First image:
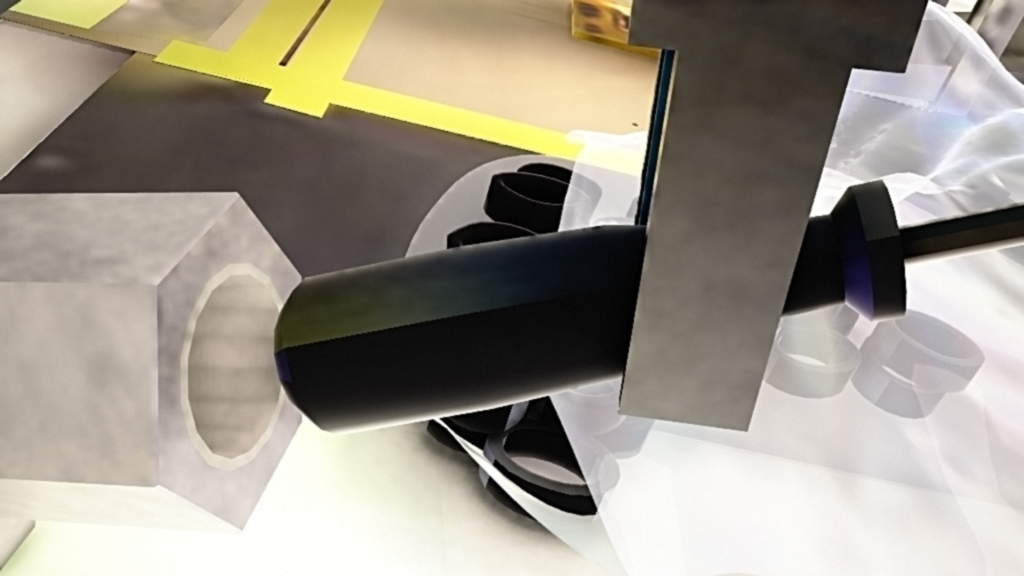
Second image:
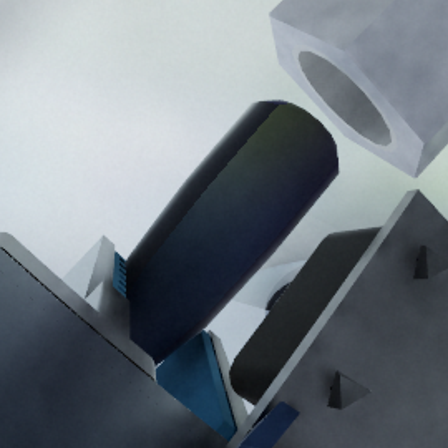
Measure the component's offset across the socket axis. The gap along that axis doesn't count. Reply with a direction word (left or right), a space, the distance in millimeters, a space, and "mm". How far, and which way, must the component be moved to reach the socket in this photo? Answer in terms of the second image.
right 1.7 mm
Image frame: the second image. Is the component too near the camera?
Yes
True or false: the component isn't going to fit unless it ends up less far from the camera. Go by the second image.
False
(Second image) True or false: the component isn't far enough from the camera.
True
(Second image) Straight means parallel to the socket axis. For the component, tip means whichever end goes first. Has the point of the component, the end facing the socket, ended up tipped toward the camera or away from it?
Away from it
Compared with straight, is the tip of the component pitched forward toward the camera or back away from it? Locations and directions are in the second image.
The tip is pitched back away from the camera.
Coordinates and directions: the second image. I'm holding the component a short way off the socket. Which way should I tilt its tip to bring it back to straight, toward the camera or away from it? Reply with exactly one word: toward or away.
toward
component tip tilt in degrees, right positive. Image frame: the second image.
-4.2
